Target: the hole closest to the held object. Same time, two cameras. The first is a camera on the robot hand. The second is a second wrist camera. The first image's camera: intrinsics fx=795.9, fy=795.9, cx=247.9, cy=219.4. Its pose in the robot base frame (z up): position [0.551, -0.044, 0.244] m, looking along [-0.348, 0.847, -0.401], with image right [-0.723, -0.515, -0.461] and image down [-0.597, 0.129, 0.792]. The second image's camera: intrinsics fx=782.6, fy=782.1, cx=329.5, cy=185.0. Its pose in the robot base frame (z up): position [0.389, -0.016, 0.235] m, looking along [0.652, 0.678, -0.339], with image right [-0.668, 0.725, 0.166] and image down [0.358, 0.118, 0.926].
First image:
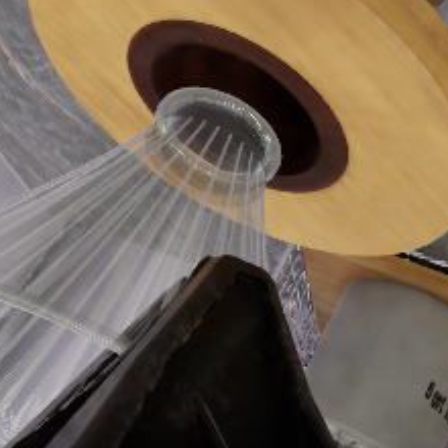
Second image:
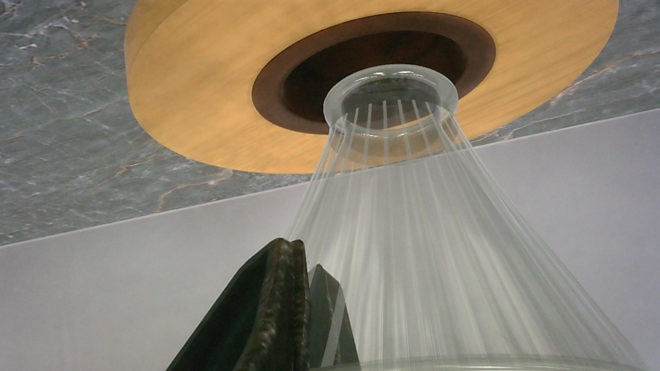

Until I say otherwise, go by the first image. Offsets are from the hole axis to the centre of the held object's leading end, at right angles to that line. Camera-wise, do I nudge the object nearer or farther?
nearer

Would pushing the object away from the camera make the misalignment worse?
Yes

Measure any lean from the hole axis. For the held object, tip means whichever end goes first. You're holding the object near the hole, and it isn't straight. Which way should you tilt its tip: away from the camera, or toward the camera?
toward

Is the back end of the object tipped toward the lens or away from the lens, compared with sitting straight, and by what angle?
Toward the lens, 9°

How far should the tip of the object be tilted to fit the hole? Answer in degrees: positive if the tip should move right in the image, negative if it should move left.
+3°

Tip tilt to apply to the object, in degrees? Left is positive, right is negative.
-3°
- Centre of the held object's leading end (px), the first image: (219, 135)
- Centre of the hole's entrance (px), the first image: (233, 115)
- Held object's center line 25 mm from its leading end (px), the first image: (179, 211)
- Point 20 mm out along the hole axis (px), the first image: (194, 176)
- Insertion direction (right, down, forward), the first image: [0.46, -0.79, 0.40]
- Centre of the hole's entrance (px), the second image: (374, 82)
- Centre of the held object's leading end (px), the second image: (390, 101)
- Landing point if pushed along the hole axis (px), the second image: (386, 83)
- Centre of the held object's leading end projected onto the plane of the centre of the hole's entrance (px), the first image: (229, 120)

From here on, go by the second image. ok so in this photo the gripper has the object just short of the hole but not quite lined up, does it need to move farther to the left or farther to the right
farther to the left

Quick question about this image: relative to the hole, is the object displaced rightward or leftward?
It's displaced rightward.
